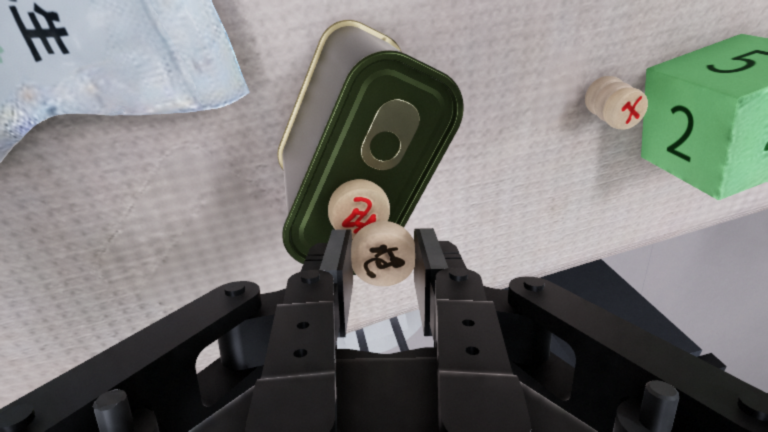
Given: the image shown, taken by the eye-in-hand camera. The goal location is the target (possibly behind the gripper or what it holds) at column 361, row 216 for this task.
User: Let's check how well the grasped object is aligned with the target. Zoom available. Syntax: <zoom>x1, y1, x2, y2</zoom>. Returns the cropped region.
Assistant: <zoom>320, 180, 450, 310</zoom>
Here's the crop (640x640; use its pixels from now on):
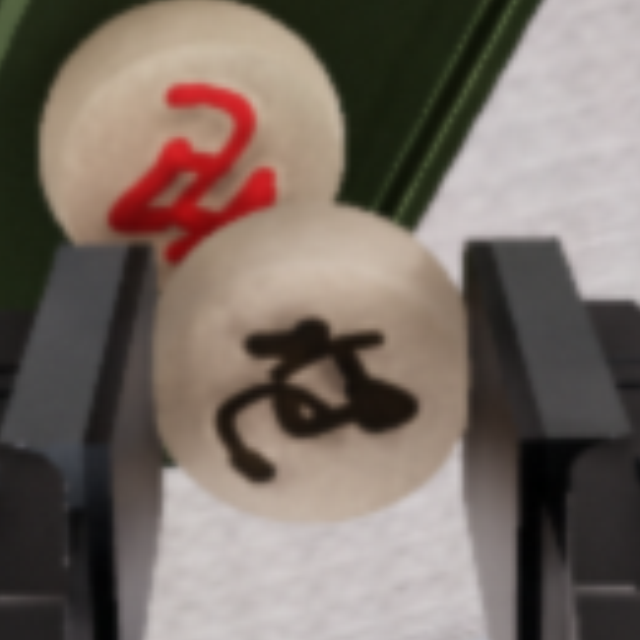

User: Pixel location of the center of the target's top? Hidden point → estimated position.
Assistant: x=204, y=178

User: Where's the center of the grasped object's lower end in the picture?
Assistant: x=310, y=328

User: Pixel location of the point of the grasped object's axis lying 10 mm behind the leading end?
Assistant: x=312, y=403

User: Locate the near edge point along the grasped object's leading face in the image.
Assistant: x=264, y=200

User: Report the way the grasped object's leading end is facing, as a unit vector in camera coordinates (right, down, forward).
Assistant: [-0.02, -0.49, 0.87]

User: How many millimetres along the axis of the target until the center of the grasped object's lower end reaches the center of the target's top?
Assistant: 12.9 mm

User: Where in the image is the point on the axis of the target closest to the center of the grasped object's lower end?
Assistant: x=236, y=264

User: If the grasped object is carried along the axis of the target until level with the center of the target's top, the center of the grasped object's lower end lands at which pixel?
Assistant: x=274, y=240

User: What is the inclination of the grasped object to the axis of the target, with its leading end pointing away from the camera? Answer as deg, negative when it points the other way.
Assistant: 5

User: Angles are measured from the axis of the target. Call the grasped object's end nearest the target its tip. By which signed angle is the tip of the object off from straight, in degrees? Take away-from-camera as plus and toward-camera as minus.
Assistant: +5°

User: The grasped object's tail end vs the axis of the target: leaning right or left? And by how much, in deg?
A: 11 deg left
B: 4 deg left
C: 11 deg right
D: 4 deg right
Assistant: A

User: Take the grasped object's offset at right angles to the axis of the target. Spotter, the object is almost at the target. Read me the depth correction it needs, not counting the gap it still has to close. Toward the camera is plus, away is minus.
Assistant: +8.1 mm
